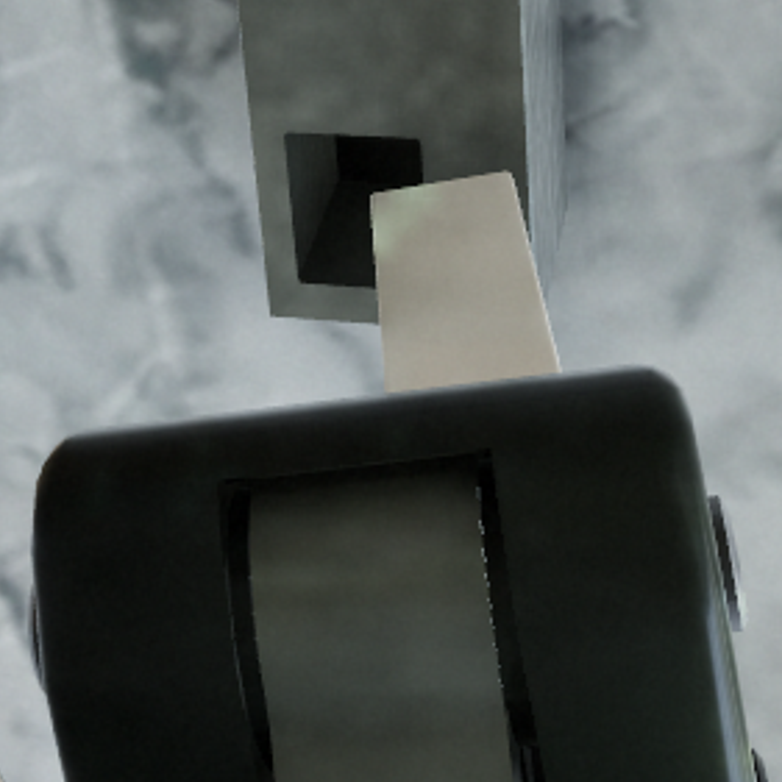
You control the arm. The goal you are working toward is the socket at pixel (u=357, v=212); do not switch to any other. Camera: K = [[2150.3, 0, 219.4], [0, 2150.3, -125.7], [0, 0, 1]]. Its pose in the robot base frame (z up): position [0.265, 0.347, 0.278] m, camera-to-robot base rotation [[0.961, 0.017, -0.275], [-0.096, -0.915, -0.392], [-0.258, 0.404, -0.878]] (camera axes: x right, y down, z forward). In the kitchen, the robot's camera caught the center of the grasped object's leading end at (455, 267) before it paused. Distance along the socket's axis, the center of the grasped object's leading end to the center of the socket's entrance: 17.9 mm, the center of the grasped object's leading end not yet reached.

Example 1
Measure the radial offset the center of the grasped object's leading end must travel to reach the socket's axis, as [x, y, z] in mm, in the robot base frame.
[-16.6, -4.5, 0.0]
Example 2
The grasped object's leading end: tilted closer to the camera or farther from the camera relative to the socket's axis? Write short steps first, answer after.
Leading end at (455, 267)
30 mm back along its center line: (472, 370)
If it were straight, that would be at (412, 415)
The difference has a component of 54.7 px closer to the camera
At about 7.01 px/mm, that's 54.7 / 7.01 = 7.8 mm
Its tail end leans asin(7.8 / 30) = 15° that way, so its leading end points farther from the camera
So: Farther
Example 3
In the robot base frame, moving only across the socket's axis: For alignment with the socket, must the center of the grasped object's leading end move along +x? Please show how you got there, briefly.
Move right ≈ -14.3 mm, along [0.95, -0.32, 0.00]
Move farther from the camera ≈ 9.6 mm, along [-0.32, -0.95, 0.00]
x: -14.3 × 0.95 + 9.6 × -0.32 = -16.7 mm
So: No
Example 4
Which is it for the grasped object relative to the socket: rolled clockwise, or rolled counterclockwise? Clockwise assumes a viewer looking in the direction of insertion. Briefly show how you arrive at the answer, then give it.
Across its leading end, its midline runs from (385, 278) to (525, 255)
Matched to the socket, that would run from (384, 270) to (526, 264)
So it's rolled about 7° counterclockwise
So: Counterclockwise
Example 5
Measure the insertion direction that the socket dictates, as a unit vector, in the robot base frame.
[0.00, 0.00, -1.00]
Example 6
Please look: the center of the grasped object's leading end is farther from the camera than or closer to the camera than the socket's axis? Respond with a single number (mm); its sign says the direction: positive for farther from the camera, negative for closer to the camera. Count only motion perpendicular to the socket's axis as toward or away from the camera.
-9.6
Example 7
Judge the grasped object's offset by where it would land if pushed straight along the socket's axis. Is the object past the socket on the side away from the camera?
No
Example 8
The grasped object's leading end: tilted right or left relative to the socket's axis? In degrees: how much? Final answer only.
Left, 9 deg
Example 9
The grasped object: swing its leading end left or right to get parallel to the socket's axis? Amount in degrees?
Right, 9 deg
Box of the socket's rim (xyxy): [283, 131, 430, 292]
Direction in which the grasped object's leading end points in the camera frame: [0.04, -0.21, 0.98]
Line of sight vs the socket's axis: 35 deg
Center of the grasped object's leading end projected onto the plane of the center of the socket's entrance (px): (477, 191)
